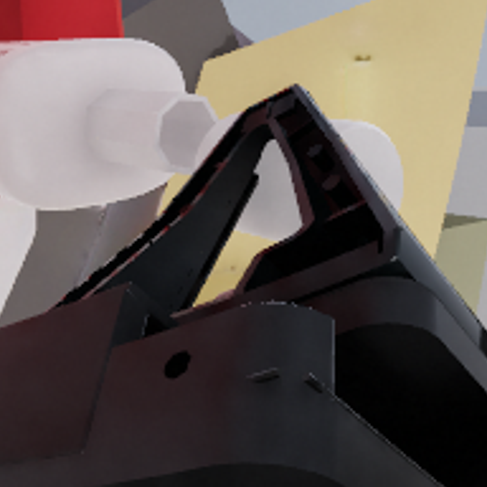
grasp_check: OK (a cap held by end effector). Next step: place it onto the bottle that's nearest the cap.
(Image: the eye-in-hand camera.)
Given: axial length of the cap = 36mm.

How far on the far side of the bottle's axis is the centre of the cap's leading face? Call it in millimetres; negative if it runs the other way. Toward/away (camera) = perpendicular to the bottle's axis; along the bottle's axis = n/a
-0.5
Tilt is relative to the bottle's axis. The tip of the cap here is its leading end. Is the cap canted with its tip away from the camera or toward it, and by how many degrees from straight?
Tip away from the camera, 6.8°
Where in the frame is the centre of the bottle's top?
(188, 133)
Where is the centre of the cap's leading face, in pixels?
(244, 171)
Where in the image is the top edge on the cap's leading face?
(252, 112)
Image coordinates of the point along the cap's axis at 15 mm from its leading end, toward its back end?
(287, 178)
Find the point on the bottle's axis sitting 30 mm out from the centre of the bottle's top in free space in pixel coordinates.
(276, 143)
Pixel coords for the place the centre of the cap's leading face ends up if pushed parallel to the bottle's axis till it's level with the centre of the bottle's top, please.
(182, 161)
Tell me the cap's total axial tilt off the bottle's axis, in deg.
6.8 degrees
